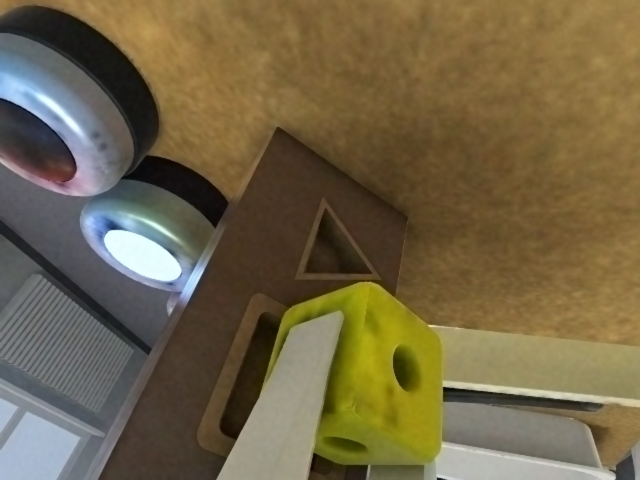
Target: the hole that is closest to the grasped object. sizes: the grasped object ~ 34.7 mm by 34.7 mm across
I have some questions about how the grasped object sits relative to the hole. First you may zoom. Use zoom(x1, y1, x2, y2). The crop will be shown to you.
zoom(140, 150, 470, 480)
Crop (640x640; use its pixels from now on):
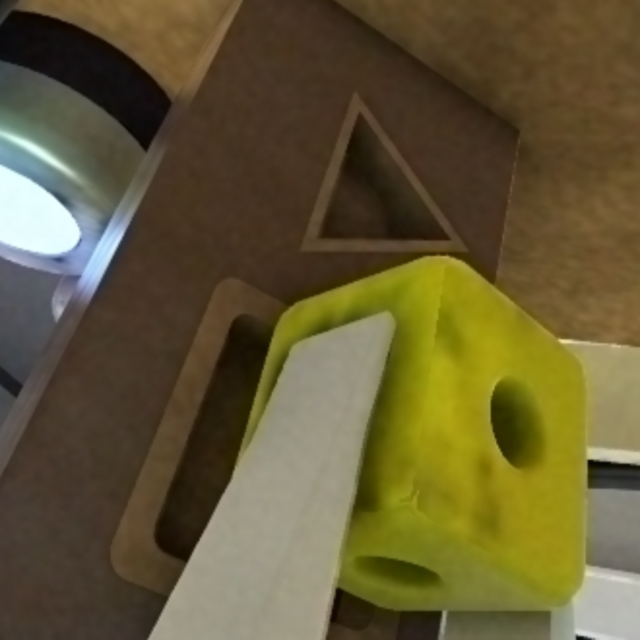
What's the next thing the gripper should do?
Swing the grasped object's rear end 5 degrees toward the top of the picture and 11 degrees nearer to the camera, pivoting on its leading end. Then slide it straight in.
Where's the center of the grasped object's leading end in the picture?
[329, 455]
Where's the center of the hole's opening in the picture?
[300, 465]
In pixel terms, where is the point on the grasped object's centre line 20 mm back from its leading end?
[430, 438]
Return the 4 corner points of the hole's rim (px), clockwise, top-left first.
[237, 307], [417, 403], [369, 637], [146, 546]
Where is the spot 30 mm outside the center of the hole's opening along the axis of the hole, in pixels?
[412, 431]
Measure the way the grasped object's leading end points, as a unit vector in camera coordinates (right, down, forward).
[-0.70, 0.33, 0.63]
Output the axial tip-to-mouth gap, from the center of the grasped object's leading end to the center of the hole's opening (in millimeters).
8.5
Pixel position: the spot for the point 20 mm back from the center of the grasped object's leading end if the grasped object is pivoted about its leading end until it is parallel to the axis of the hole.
[406, 432]
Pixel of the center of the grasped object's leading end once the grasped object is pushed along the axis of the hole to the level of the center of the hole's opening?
[301, 463]
